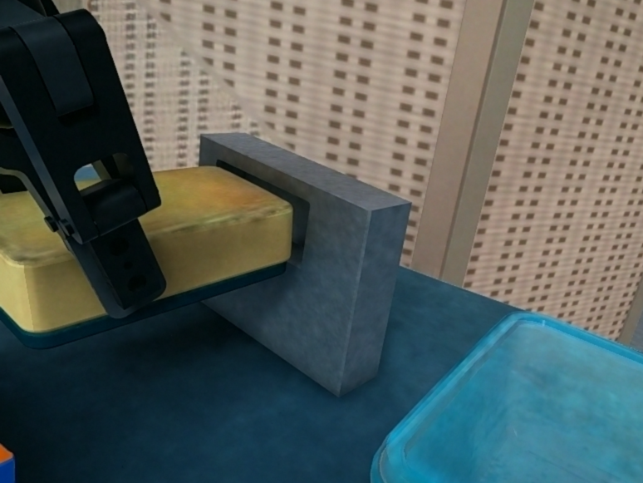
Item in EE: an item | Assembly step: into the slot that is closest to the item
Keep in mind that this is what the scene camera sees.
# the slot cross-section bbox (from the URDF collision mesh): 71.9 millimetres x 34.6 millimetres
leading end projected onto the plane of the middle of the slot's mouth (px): (261, 213)

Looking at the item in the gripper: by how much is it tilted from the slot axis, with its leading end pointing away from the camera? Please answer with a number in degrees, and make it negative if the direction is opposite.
-4

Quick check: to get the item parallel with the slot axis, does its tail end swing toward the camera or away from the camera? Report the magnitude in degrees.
toward, 4 degrees
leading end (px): (254, 214)

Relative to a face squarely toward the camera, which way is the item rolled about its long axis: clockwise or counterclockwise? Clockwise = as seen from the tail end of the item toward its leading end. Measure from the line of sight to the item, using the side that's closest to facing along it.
clockwise
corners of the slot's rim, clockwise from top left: (216, 157), (310, 202), (301, 269), (212, 219)
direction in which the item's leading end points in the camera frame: [0.63, -0.22, 0.75]
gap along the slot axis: 4.5 mm
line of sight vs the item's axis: 57 degrees
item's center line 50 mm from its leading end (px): (154, 235)

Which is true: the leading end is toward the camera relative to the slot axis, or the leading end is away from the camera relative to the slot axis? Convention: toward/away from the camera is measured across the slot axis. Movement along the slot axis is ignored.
toward
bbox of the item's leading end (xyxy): [219, 169, 294, 253]
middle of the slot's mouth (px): (257, 211)
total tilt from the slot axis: 5 degrees
